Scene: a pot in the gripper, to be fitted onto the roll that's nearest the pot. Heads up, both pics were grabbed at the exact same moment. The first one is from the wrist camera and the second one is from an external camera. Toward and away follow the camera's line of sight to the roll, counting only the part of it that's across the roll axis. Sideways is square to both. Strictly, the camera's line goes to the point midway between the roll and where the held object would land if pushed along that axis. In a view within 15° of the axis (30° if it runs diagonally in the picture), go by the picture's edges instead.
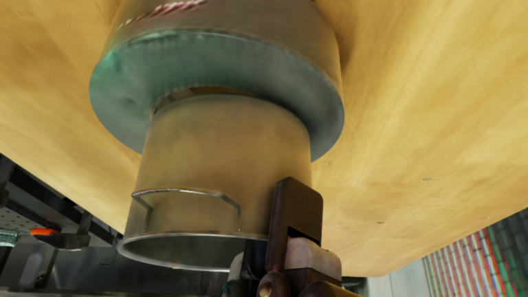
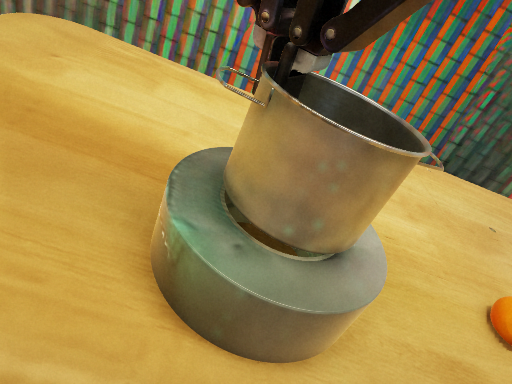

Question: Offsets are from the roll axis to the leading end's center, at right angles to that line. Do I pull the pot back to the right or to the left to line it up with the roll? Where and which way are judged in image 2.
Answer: left

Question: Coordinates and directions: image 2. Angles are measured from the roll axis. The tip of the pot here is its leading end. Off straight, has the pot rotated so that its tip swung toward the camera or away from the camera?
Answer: Toward the camera

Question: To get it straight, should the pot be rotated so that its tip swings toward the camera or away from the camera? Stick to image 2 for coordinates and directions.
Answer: Away from the camera

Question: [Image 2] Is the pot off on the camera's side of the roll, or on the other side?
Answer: the other side

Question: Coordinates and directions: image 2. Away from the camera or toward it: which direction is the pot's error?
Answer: Away from the camera.
